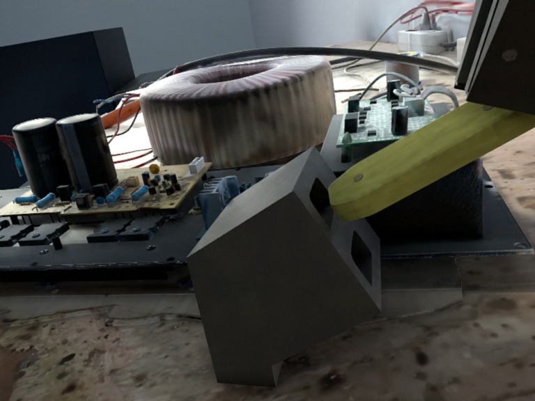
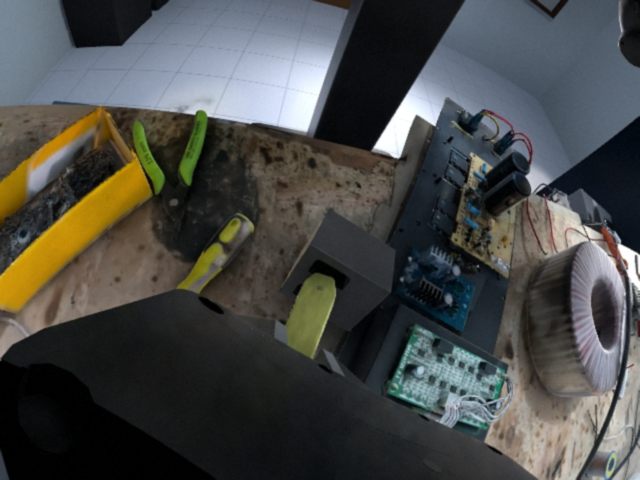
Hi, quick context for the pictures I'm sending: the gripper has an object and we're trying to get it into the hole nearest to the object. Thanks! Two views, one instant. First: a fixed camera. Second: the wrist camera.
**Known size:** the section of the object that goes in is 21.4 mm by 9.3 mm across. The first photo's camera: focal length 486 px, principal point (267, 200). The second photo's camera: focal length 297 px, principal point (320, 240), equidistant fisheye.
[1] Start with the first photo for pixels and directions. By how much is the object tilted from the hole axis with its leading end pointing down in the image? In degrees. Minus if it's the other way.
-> -3
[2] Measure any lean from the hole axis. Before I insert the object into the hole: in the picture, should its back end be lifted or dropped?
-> Lifted
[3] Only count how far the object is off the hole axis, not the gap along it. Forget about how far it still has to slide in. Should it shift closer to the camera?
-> No
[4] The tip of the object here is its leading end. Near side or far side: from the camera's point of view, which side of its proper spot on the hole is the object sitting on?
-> Near side
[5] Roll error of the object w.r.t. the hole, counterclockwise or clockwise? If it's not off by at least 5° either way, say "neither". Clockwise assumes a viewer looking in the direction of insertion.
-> Counterclockwise
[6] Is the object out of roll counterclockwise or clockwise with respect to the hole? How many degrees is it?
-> 19° counterclockwise
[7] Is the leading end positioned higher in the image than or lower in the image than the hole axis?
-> Lower
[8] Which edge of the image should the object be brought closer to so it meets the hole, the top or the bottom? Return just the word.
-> top
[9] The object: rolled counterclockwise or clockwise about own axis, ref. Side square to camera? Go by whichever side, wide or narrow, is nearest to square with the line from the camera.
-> Counterclockwise
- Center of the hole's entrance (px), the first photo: (322, 200)
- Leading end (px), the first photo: (333, 204)
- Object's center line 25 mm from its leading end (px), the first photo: (395, 171)
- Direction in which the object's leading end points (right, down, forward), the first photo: [-0.81, 0.46, 0.35]
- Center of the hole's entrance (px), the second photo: (329, 274)
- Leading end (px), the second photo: (324, 278)
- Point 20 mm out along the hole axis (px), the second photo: (321, 296)
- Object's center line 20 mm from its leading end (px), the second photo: (314, 301)
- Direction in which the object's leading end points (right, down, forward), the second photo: [0.29, -0.57, 0.77]
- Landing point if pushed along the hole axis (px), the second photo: (325, 275)
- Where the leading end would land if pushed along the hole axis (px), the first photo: (326, 207)
